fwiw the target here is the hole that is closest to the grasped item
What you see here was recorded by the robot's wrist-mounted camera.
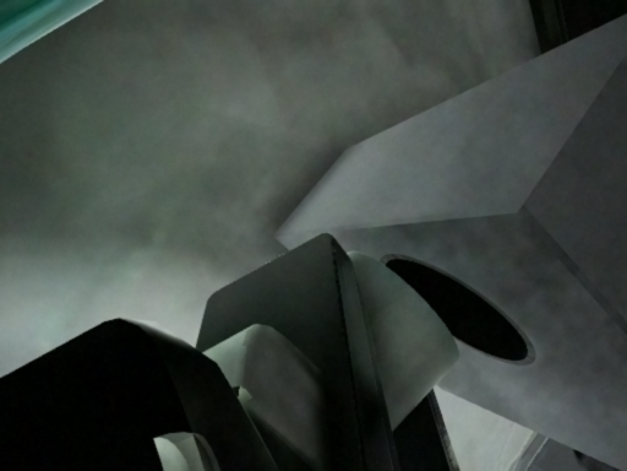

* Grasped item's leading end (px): [399, 306]
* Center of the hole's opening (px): [450, 310]
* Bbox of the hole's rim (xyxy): [385, 259, 527, 360]
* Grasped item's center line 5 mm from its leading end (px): [377, 328]
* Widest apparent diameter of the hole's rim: 168 px
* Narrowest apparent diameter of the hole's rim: 48 px
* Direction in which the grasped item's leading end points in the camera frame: [0.72, -0.65, 0.23]
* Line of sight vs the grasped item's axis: 75°
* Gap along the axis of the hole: 4 mm
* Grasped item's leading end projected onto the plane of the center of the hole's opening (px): [415, 284]
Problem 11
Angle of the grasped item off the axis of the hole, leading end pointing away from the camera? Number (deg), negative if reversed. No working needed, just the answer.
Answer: 1
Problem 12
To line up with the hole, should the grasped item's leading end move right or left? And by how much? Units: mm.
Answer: Right, 7 mm
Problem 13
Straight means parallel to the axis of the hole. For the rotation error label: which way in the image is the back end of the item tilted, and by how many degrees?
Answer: Left, 8°
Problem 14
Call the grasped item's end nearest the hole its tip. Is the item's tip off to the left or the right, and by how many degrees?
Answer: The right, 8°
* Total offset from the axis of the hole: 7 mm
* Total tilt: 8°
